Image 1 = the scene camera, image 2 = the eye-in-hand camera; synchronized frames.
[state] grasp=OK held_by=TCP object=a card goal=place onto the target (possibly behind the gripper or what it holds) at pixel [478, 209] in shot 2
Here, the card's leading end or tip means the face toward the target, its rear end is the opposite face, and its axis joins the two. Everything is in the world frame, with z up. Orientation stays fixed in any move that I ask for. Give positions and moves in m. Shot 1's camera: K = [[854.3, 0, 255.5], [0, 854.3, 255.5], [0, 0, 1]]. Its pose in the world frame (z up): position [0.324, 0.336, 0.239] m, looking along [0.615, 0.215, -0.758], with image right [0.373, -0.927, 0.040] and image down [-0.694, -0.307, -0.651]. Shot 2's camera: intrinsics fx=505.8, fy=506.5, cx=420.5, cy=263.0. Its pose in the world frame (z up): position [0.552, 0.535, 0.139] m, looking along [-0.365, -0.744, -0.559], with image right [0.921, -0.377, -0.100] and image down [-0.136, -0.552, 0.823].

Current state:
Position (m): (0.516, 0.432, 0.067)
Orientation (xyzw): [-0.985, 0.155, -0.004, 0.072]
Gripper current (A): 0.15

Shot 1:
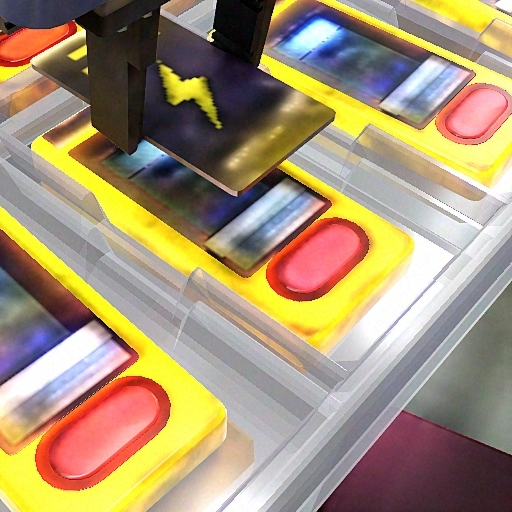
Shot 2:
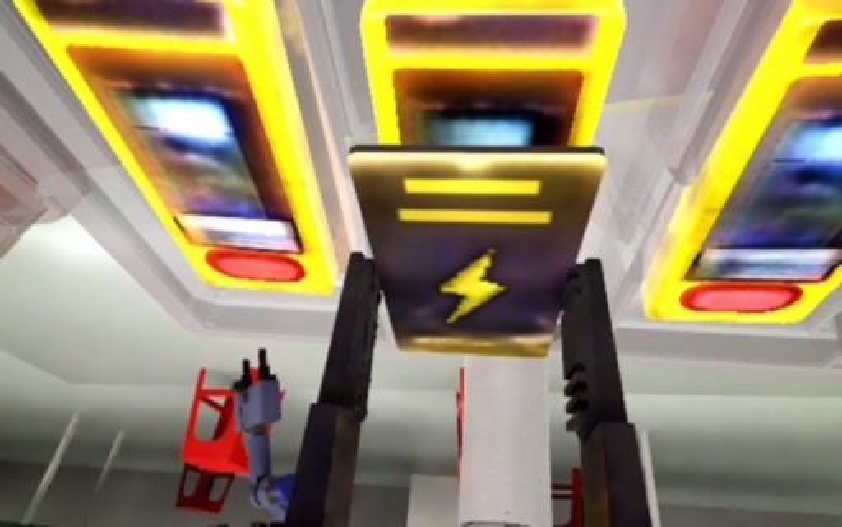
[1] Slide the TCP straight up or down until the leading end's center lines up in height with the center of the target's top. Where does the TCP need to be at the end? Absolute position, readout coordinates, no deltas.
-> (0.516, 0.432, 0.033)
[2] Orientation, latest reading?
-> [-0.985, 0.155, -0.004, 0.072]
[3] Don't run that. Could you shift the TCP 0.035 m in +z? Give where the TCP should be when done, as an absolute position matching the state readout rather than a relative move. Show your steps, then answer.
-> Now at (0.516, 0.432, 0.067)
Move by (0.000, 0.000, 0.035)
x: 0.516 + 0.000 = 0.516
y: 0.432 + 0.000 = 0.432
z: 0.067 + 0.035 = 0.102
Answer: (0.516, 0.432, 0.102)
